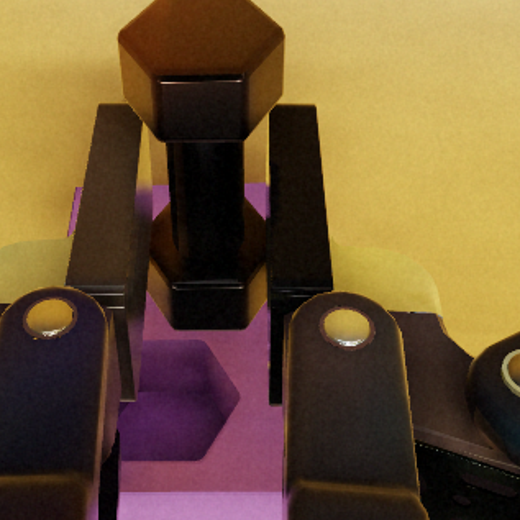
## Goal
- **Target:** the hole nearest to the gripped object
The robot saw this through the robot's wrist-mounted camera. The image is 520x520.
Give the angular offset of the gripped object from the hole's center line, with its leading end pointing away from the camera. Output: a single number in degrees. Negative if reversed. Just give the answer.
0
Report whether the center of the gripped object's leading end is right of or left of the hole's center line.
Right
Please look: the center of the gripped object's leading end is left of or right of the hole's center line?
Right
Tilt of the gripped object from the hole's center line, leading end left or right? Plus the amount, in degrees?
1° left
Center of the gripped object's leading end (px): (210,287)
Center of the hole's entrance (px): (163,397)
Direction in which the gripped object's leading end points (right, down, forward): [0.04, 0.78, 0.62]
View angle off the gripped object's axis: 41°
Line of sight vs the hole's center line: 35°
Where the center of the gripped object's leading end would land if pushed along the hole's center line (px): (217,394)
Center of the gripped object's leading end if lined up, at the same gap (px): (149,291)
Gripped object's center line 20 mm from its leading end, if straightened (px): (204,196)
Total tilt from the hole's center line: 1°
